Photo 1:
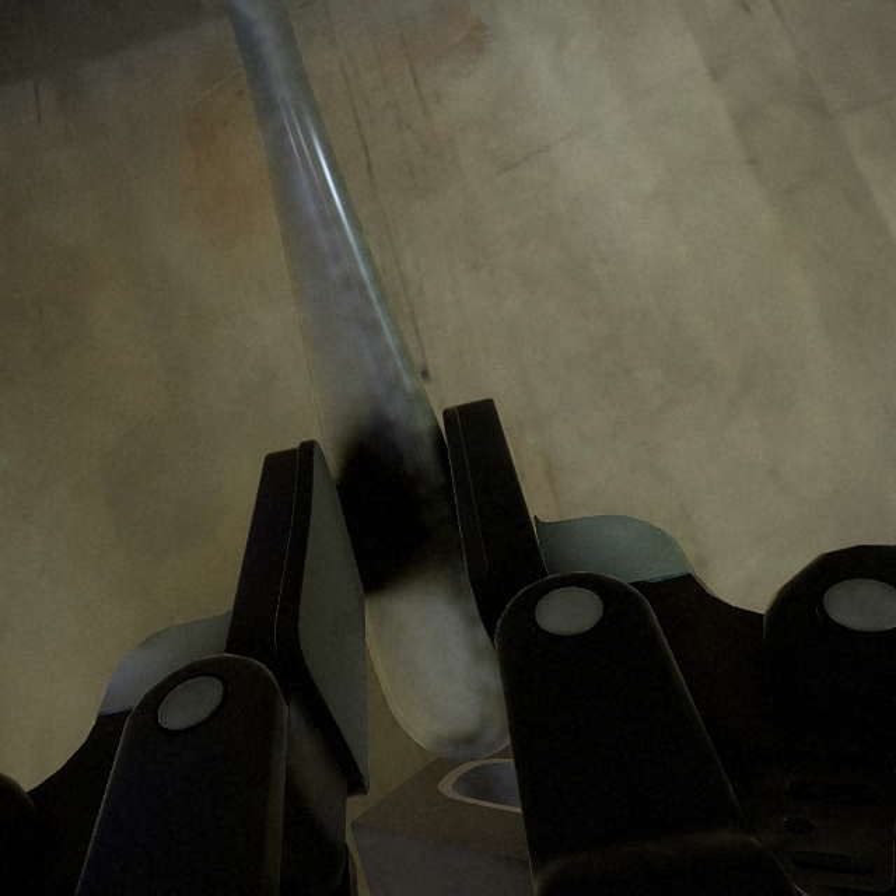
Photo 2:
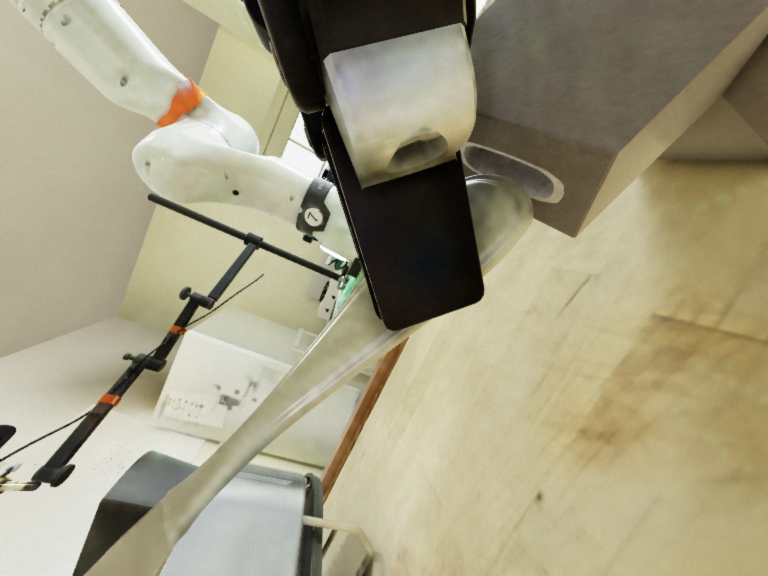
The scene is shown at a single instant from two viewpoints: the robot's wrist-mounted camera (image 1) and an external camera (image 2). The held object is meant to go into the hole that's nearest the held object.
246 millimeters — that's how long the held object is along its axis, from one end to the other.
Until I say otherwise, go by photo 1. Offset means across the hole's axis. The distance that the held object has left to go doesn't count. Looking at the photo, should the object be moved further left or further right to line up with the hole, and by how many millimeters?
Further right, 7.5 mm
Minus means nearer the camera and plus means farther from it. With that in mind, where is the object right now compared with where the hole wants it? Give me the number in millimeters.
+1.4 mm
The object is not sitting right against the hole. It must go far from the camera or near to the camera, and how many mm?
Near to the camera, by 1.4 mm.
